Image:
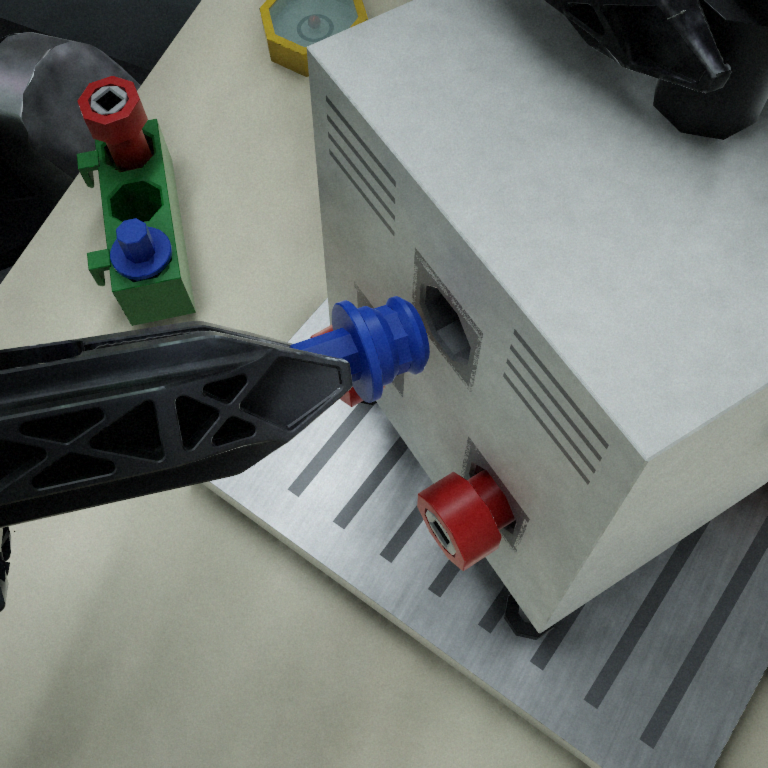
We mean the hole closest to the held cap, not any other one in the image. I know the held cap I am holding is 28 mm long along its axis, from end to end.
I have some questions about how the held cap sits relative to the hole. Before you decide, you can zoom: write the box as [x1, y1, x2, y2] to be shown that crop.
[320, 170, 550, 400]
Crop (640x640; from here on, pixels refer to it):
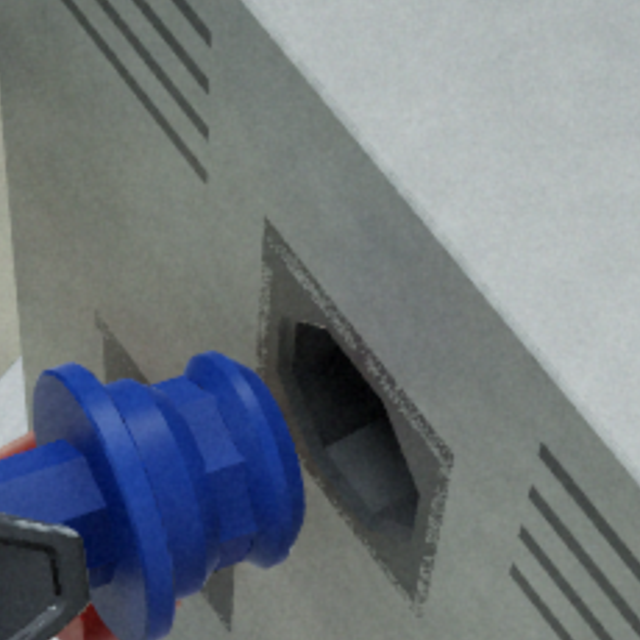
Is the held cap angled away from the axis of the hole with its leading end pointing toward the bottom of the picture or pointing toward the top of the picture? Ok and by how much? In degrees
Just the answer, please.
down, 9°
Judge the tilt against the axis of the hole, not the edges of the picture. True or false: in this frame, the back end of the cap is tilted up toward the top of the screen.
True
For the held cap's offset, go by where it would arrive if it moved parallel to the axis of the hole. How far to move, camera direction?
9.2 mm away from the camera.
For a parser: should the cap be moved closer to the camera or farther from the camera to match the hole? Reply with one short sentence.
It should be moved farther from the camera.
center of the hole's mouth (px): (347, 427)
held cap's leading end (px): (264, 450)
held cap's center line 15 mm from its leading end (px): (93, 508)
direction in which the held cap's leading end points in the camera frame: [0.91, -0.32, 0.27]
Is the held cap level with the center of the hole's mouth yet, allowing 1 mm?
no
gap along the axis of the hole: 10.4 mm
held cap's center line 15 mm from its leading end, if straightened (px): (105, 537)
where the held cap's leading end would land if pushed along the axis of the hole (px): (371, 392)
